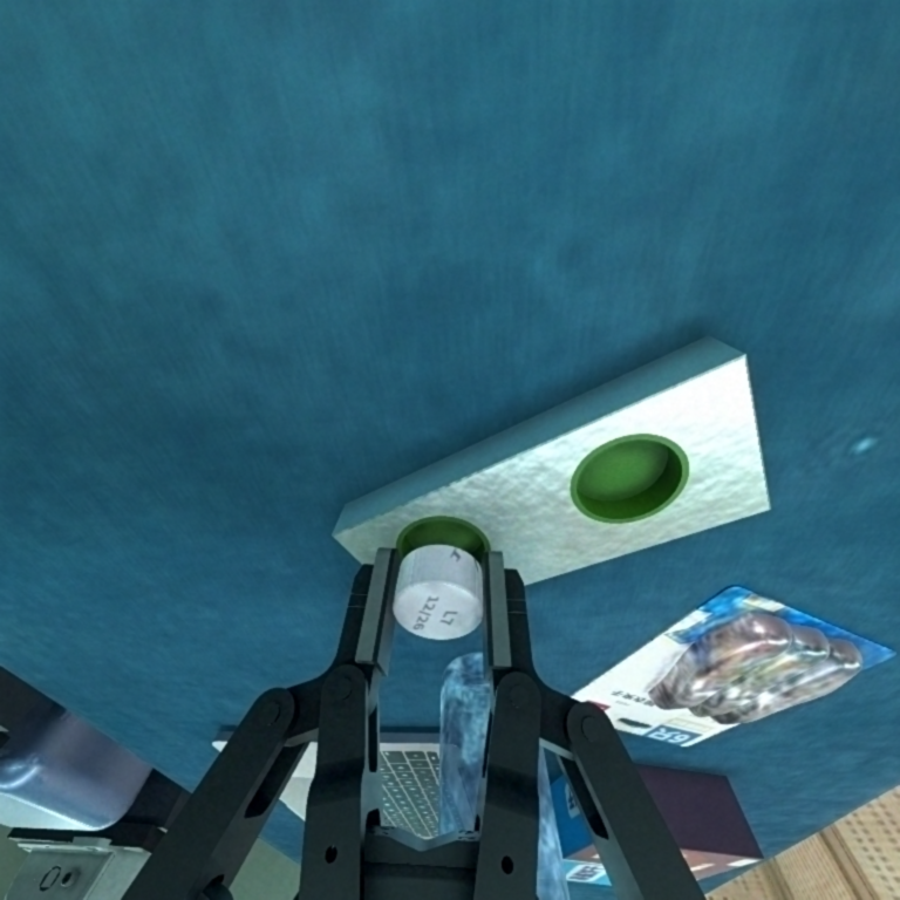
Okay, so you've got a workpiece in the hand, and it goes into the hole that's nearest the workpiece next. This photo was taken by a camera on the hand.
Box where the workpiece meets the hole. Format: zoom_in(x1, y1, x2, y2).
zoom_in(380, 500, 520, 640)
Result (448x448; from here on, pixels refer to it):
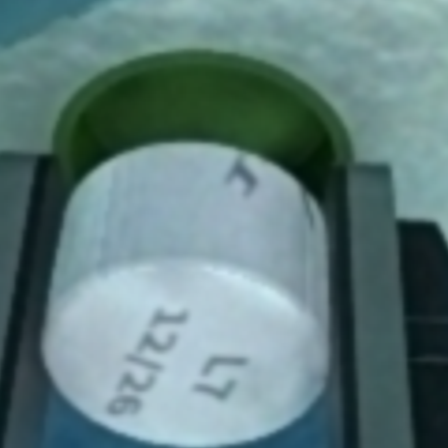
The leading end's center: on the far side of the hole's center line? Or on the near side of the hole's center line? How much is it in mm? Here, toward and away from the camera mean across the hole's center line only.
Far side, 0.6 mm
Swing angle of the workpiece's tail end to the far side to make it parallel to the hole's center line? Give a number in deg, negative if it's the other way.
3
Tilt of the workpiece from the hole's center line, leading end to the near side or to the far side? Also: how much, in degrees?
Far side, 3°
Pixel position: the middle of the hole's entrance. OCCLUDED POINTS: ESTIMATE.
(202, 162)
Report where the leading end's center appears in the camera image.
(194, 237)
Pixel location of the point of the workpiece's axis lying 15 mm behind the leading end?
(184, 348)
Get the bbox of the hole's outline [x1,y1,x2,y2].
[68, 64, 335, 249]
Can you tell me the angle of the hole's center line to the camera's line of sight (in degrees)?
49°
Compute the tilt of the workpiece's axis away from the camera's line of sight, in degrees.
50°
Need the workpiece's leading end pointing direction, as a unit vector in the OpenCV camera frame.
[0.05, -0.50, 0.86]
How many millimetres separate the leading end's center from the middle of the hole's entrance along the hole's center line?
11.1 mm
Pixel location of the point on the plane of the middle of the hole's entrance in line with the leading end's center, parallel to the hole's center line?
(200, 165)
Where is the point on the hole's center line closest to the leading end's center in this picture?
(196, 234)
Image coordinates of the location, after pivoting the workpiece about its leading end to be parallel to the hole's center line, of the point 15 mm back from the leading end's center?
(185, 351)
